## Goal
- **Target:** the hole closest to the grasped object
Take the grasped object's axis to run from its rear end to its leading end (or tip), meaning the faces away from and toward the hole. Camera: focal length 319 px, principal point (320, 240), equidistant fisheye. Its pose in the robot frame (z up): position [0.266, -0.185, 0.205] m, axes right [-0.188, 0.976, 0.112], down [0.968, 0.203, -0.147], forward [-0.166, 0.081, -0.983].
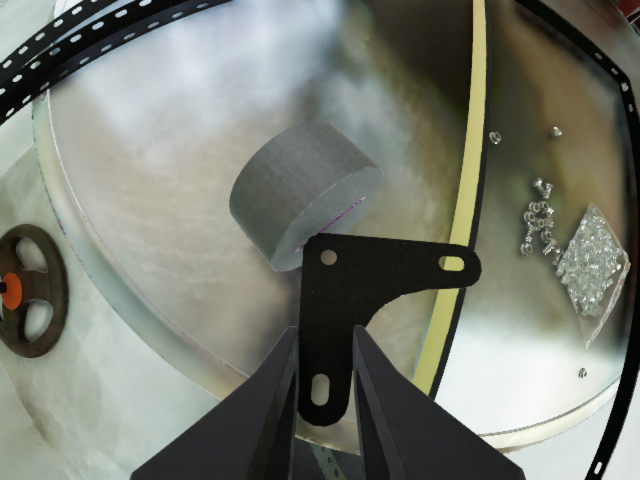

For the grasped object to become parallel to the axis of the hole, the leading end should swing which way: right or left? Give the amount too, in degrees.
Right, 2°
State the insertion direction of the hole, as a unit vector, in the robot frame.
[-0.62, -0.75, -0.24]
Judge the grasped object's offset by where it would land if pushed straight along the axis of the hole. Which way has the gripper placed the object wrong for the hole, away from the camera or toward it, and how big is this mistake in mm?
Toward the camera, 15 mm.
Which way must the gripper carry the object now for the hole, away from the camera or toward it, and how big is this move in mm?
Away from the camera, 15 mm.
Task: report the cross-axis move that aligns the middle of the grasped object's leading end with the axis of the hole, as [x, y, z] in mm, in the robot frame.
[-8.6, 11.1, -12.1]
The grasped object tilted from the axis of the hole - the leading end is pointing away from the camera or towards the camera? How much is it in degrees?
Away, 2°
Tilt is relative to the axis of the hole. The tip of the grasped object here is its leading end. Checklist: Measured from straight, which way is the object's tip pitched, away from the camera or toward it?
The tip is pitched 2° away from the camera.
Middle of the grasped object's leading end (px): (309, 237)
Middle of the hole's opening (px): (331, 223)
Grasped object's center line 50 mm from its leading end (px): (397, 329)
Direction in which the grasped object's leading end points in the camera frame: [-0.66, -0.69, 0.31]
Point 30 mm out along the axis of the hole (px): (376, 272)
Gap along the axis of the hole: 3 mm
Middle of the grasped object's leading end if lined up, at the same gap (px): (335, 227)
